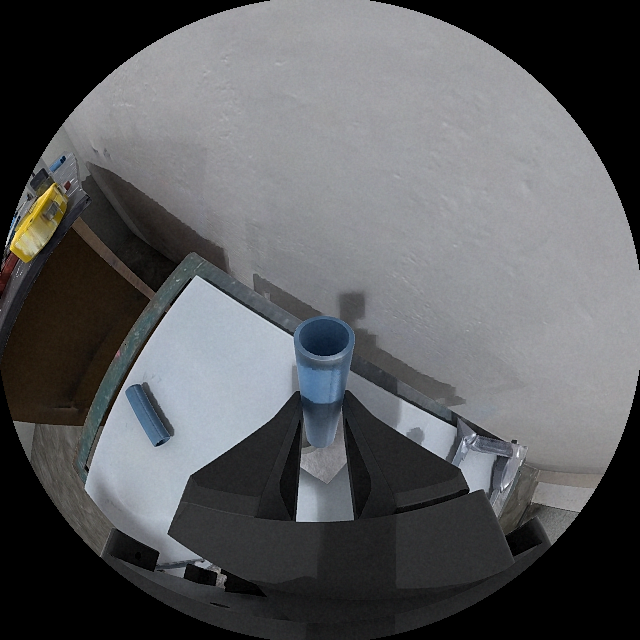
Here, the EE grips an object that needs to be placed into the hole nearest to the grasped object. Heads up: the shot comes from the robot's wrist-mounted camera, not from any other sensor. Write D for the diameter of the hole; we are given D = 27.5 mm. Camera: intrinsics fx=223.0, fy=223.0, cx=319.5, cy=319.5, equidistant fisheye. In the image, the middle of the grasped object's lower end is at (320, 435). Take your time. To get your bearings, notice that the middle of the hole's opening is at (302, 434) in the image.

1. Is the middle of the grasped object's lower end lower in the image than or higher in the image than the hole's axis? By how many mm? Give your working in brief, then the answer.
Leading end at (320, 435), hole at (302, 434)
Gap along the axis ≈ 6.1 mm
Pushed straight in, it lands at (320, 433)
Its miss has a component of 1.0 px up in the image
Scale that way ≈ 1.18 px/mm
Offset = 1.0 / 1.18 = 0.8 mm
So: higher, 0.8 mm
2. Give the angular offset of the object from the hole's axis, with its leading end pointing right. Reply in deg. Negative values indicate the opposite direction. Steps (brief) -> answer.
Leading end at (320, 435)
50 mm back along its center line: (321, 410)
If it were straight, that would be at (327, 448)
The difference has a component of 4.7 px left
At about 1.74 px/mm, that's 4.7 / 1.74 = 2.7 mm
Its rear end leans asin(2.7 / 50) = 3° that way, so its leading end points right
So: 3
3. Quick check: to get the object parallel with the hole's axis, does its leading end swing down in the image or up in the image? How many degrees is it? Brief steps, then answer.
Leading end at (320, 435)
50 mm back along its center line: (321, 410)
If it were straight, that would be at (327, 448)
The difference has a component of 37.2 px up in the image
At about 1.66 px/mm, that's 37.2 / 1.66 = 22.4 mm
Its rear end leans asin(22.4 / 50) = 27° that way, so its leading end points down in the image
So: up, 27°
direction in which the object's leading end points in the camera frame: [-0.01, 0.73, 0.68]
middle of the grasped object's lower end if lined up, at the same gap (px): (302, 436)
